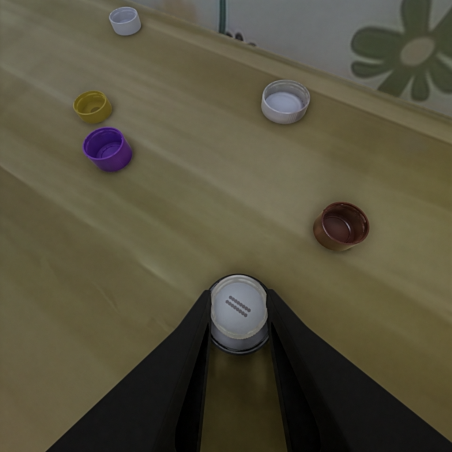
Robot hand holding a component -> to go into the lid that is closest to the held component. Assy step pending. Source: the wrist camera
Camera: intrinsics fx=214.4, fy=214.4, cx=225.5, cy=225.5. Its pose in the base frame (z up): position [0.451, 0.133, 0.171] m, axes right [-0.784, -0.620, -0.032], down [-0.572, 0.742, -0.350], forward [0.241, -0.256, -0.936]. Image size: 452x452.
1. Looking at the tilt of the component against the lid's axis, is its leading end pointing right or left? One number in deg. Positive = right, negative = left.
1
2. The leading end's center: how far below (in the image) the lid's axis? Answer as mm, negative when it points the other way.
-2.1
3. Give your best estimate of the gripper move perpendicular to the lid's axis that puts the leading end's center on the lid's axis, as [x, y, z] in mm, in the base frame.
[-1.4, 1.6, 0.0]
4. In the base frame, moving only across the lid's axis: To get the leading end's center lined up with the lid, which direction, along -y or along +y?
+y
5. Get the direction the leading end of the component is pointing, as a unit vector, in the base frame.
[-0.13, 0.15, -0.98]
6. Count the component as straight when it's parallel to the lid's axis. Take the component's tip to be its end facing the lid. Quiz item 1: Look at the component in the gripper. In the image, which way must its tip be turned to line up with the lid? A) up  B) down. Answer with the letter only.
A
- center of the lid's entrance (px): [238, 312]
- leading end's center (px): [238, 308]
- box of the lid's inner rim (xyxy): [202, 275, 274, 353]
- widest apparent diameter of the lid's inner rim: 78 px
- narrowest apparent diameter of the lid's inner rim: 72 px
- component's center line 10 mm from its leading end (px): [238, 304]
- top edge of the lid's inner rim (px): [238, 275]
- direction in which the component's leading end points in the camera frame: [0.04, 0.53, 0.85]
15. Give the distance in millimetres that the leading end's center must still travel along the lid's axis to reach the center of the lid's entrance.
Can't tell exactly from nearly end-on: probably 0 to 14 mm. A side view would help.
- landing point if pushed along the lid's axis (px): [238, 308]
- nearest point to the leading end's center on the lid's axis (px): [238, 312]
